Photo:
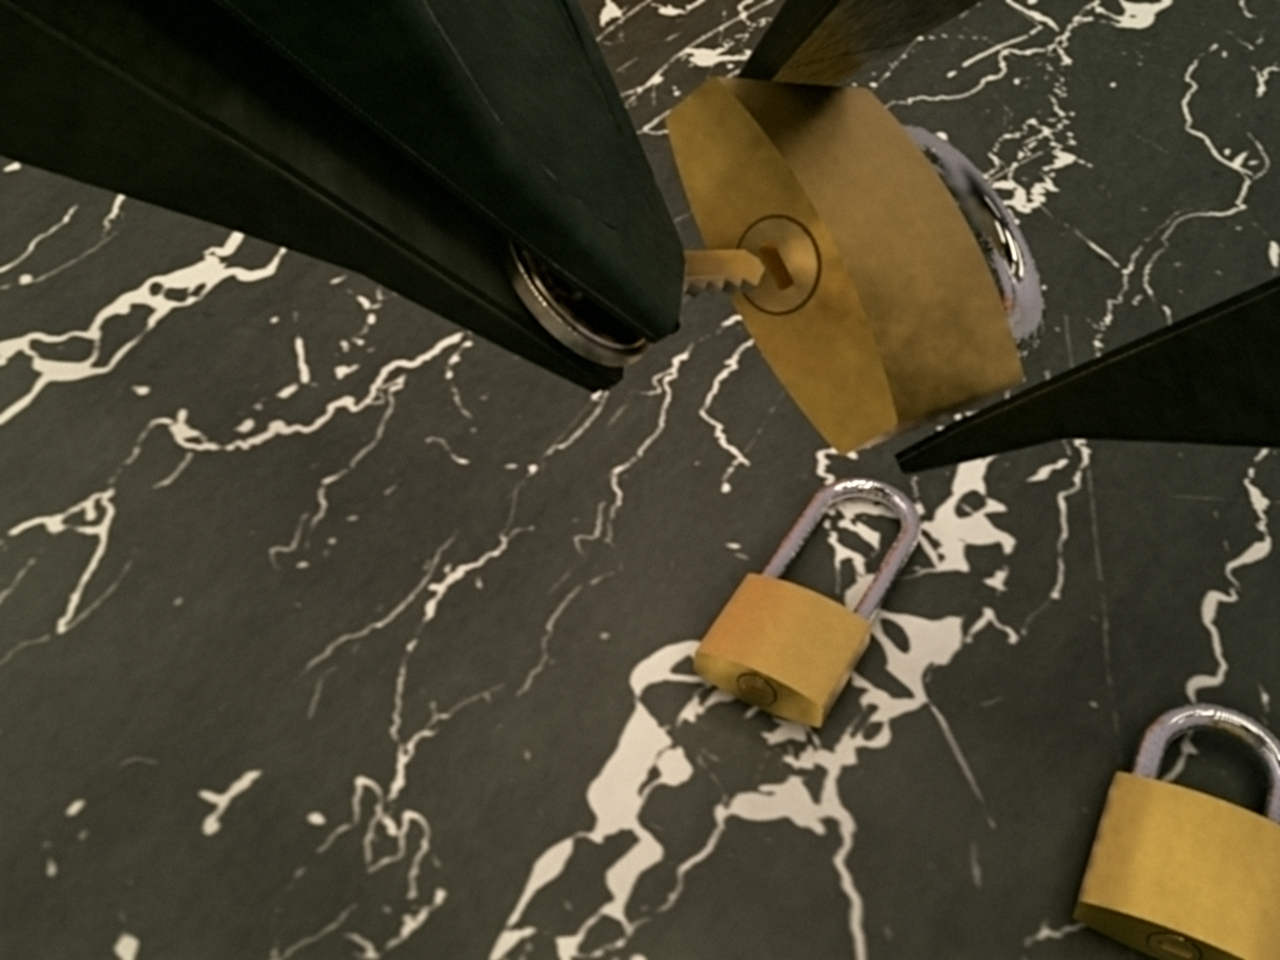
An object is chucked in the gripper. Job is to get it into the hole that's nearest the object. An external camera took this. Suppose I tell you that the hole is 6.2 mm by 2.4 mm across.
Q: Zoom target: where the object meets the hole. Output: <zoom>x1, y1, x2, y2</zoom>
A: <zoom>620, 180, 800, 360</zoom>
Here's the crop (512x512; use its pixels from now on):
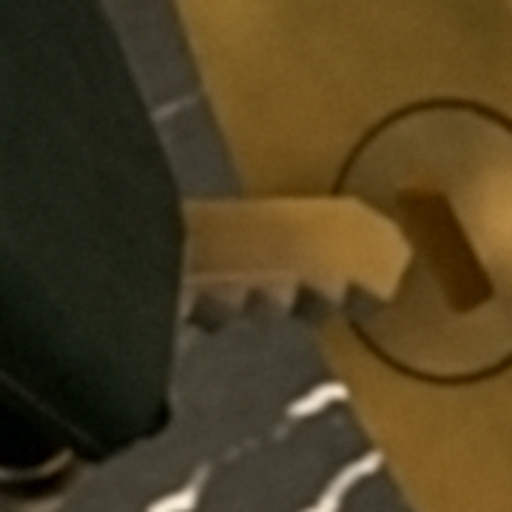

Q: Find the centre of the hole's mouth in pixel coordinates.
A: (444, 243)

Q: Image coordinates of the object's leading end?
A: (387, 247)

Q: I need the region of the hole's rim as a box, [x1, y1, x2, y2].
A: [388, 163, 500, 322]

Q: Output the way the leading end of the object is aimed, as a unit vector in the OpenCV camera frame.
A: [0.60, -0.15, 0.79]

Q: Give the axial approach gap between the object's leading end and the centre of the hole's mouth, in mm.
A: 4

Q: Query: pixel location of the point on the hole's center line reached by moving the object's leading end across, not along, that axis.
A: (399, 249)

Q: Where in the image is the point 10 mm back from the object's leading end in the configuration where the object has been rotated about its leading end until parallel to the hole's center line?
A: (254, 265)

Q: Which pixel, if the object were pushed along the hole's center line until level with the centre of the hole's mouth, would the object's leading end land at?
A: (432, 241)

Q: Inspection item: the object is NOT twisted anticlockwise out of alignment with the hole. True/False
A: False

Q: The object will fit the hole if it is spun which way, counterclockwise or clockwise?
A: clockwise

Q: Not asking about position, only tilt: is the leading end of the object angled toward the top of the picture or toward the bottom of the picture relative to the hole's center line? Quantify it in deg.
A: 3° down

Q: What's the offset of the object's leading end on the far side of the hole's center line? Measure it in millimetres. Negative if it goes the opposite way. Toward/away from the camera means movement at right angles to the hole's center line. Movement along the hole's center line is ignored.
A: 1

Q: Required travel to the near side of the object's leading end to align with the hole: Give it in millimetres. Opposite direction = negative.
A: 1
